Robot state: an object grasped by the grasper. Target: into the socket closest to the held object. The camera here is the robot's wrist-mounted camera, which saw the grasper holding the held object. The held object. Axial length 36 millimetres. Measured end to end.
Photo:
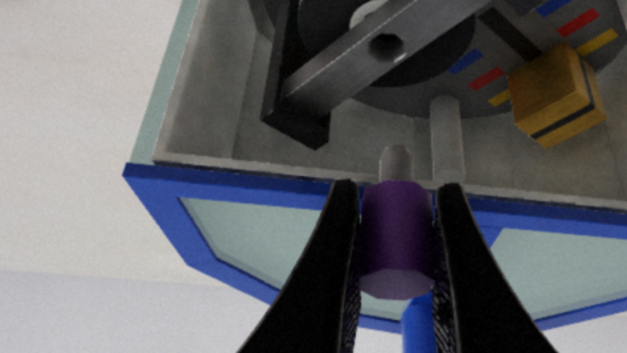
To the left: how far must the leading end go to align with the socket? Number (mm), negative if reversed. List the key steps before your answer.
Leading end at (396, 150), socket at (387, 48)
Gap along the axis ≈ 34.2 mm
Pushed straight in, it lands at (396, 54)
Its miss has a component of 9.1 px to the right
Scale that way ≈ 3.53 px/mm
Offset = 9.1 / 3.53 = 2.6 mm
Answer: 2.6
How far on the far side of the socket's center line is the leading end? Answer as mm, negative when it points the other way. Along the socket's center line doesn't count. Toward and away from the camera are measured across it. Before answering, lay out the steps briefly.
Leading end at (396, 150), socket at (387, 48)
Gap along the axis ≈ 34.2 mm
Pushed straight in, it lands at (396, 54)
Its miss has a component of 5.9 px further from the camera
Scale that way ≈ 2.55 px/mm
Offset = 5.9 / 2.55 = 2.3 mm
Answer: 2.3
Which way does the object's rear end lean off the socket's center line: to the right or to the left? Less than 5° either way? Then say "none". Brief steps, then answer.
Leading end at (396, 150)
30 mm back along its center line: (396, 260)
If it were straight, that would be at (396, 259)
The difference has a component of 0.8 px to the left
At about 4.53 px/mm, that's 0.8 / 4.53 = 0.2 mm
Its rear end leans asin(0.2 / 30) = 0° that way
Answer: none
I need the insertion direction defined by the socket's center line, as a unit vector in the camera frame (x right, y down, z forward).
[-0.02, -0.78, 0.63]
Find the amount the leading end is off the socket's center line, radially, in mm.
3.5 mm
